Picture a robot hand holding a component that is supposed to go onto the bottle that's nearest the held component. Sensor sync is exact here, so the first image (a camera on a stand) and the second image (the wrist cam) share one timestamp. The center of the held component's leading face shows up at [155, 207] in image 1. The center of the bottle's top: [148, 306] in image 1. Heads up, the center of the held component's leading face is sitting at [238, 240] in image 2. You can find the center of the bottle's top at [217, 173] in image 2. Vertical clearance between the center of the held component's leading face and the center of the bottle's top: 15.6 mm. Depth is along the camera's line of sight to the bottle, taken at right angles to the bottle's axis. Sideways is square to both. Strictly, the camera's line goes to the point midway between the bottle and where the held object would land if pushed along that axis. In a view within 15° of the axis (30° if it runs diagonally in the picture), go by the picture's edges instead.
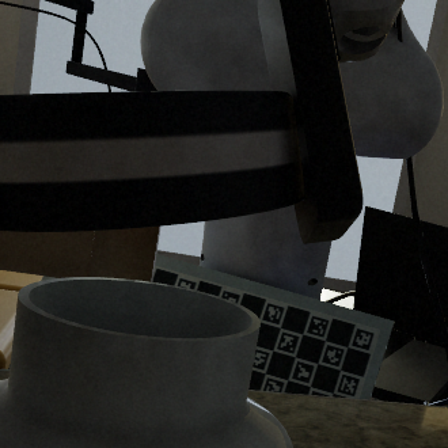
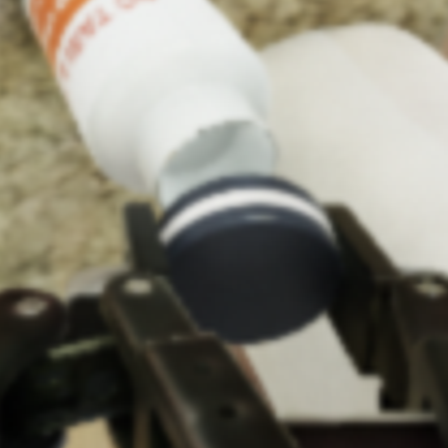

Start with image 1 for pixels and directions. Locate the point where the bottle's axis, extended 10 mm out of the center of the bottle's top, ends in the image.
[157, 240]
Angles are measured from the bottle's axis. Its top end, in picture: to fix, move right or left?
right
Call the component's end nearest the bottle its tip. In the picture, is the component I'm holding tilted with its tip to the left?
No
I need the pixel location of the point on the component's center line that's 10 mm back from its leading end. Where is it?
[141, 130]
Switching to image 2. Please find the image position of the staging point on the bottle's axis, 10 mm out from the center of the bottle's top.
[235, 201]
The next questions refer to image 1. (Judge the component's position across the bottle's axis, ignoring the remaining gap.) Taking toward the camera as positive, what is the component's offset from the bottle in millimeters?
6.5 mm
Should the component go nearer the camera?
No
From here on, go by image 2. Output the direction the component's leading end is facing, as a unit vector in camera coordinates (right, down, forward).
[0.00, -0.59, 0.81]
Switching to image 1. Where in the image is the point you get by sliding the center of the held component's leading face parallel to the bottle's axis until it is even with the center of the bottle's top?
[139, 317]
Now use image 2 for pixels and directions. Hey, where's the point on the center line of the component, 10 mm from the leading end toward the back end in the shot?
[246, 273]
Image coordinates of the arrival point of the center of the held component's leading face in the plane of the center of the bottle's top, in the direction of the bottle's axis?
[210, 194]
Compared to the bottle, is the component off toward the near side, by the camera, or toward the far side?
Toward the far side, 5.2 mm.
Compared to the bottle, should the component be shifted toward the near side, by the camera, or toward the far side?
Toward the near side, 5.2 mm.
